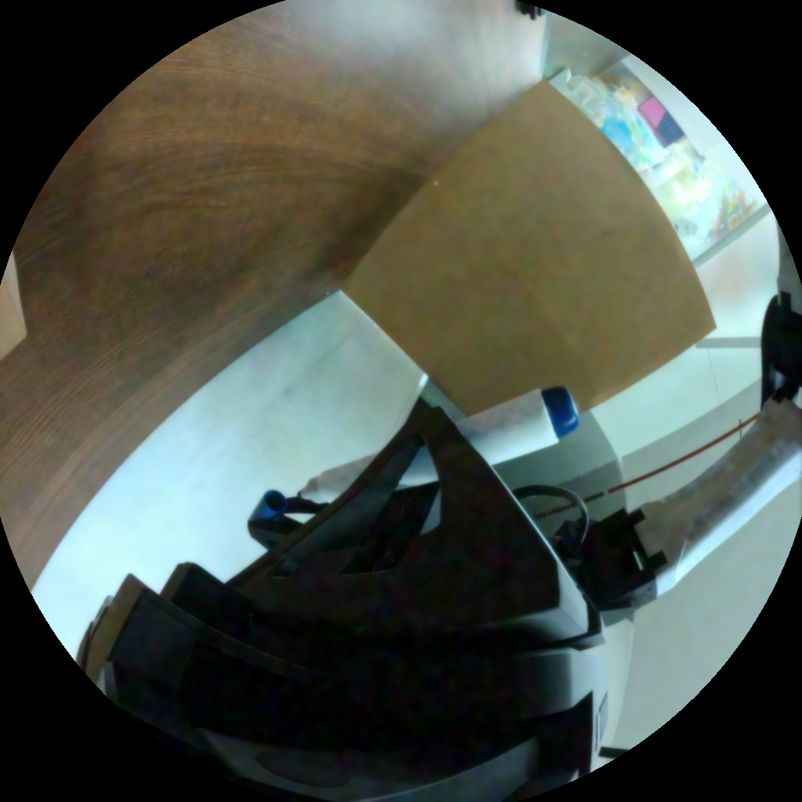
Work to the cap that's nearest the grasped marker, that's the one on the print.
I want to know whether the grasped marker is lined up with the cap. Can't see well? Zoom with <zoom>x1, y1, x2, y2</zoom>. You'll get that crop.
<zoom>240, 450, 350, 560</zoom>
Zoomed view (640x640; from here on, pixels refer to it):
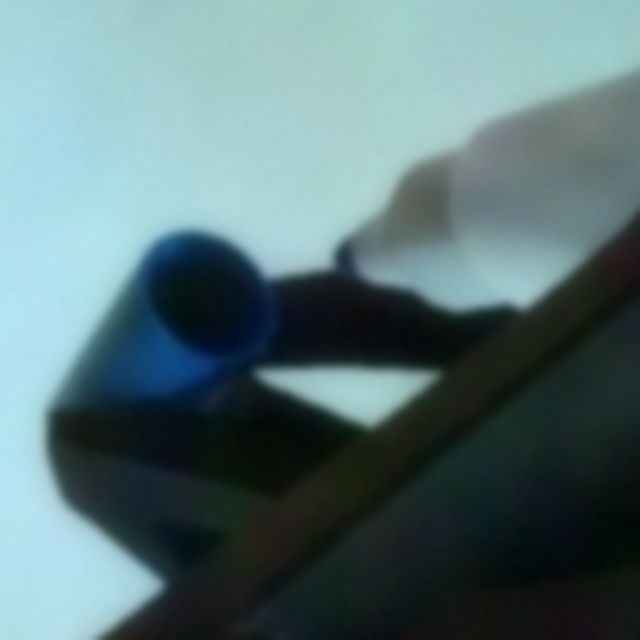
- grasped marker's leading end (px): [339, 260]
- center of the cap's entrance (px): [208, 295]
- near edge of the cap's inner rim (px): [172, 336]
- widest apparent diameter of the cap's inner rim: 135 px
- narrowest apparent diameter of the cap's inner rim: 105 px
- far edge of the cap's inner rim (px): [242, 256]
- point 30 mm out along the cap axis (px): [327, 146]
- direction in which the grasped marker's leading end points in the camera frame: [-0.78, 0.36, 0.51]
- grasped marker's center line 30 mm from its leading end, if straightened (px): [499, 81]
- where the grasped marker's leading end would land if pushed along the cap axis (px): [244, 368]
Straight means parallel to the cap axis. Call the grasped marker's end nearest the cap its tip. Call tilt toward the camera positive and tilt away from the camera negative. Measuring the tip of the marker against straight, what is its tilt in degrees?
-10.6°
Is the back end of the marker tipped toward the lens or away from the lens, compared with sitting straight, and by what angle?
Toward the lens, 10.6°
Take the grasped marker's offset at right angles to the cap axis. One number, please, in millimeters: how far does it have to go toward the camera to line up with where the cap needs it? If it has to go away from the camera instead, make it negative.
-3.9 mm
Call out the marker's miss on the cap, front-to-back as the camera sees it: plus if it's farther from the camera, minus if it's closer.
-3.9 mm
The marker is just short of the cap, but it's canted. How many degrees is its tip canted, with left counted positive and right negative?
+17.2°
